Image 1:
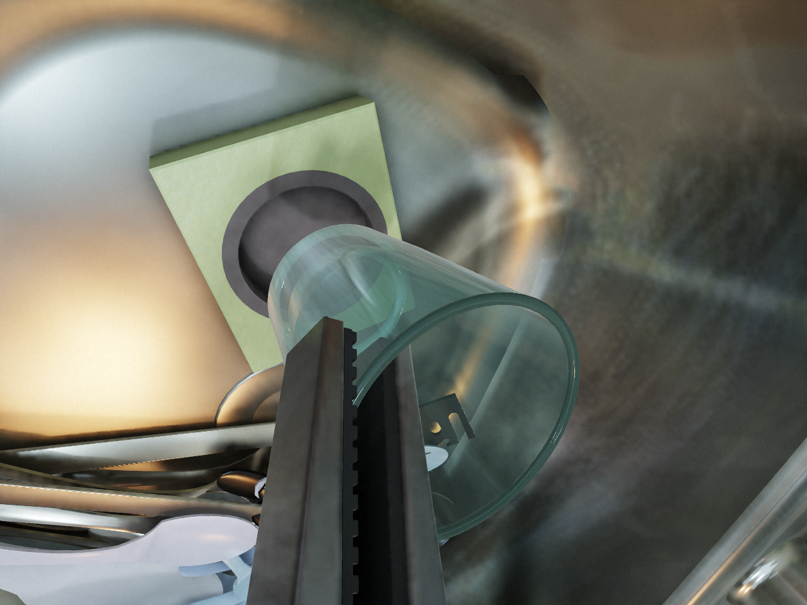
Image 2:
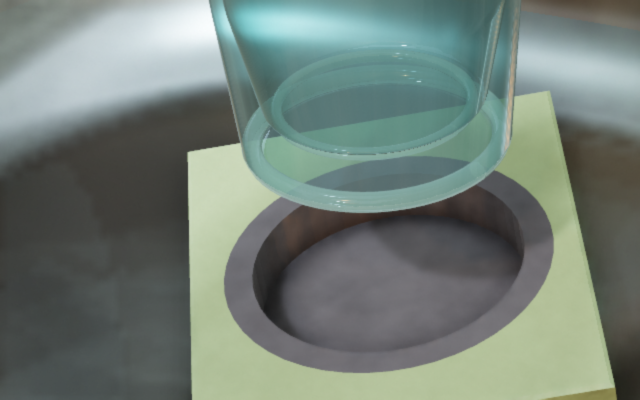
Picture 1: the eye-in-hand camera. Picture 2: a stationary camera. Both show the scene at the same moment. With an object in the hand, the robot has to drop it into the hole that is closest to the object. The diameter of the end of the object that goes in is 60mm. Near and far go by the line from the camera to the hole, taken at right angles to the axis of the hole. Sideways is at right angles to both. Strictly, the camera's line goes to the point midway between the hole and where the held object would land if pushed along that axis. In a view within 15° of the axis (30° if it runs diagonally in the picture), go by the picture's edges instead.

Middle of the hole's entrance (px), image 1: [310, 252]
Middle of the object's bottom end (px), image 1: [340, 294]
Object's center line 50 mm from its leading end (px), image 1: [395, 352]
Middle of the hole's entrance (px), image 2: [387, 259]
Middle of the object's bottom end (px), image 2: [377, 145]
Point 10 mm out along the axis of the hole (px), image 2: [380, 224]
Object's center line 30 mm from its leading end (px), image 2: [368, 22]
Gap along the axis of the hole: 34 mm
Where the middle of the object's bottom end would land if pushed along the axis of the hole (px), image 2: [401, 266]
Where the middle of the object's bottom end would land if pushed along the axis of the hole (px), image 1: [318, 257]
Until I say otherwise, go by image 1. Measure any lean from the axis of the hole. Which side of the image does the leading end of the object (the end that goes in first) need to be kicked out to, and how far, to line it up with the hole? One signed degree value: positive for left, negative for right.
-7°
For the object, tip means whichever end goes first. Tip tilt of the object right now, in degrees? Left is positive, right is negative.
+7°
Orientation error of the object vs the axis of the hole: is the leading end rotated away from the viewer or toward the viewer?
Away
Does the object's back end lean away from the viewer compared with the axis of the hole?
No
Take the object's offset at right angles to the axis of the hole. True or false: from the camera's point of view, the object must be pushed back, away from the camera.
False
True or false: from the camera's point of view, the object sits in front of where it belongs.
False
